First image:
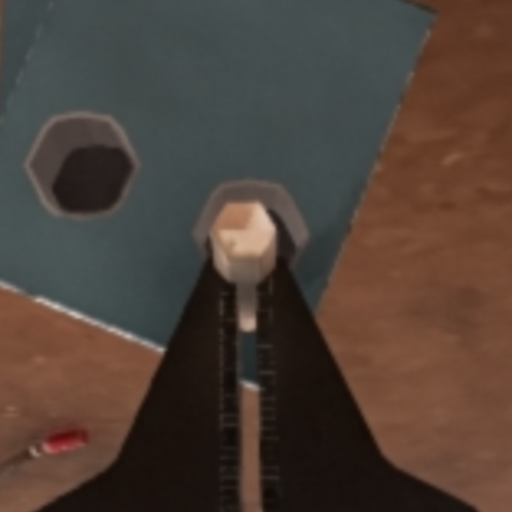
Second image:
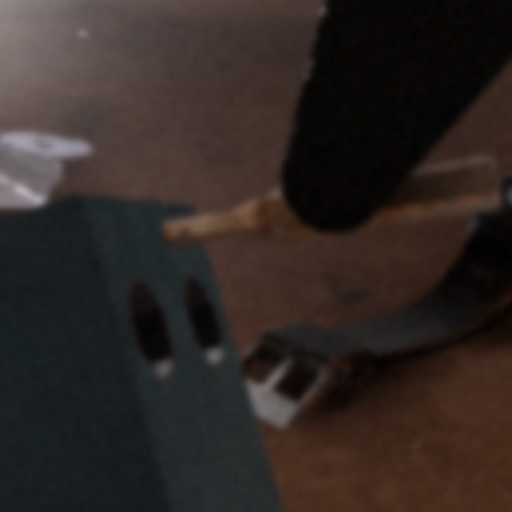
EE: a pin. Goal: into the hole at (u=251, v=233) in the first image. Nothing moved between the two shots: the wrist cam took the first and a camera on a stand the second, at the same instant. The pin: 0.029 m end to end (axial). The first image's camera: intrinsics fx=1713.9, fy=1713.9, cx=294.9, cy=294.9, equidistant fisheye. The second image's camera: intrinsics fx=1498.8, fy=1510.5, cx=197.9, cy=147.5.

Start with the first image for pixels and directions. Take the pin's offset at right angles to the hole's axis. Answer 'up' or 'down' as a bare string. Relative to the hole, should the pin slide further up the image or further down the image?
up
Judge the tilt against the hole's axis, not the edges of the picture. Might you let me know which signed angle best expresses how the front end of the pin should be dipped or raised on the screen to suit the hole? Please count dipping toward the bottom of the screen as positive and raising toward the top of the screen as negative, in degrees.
-10°
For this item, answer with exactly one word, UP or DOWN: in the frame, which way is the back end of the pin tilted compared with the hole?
UP
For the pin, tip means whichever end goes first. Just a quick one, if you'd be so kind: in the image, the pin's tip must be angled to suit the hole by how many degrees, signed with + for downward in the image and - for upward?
-10°
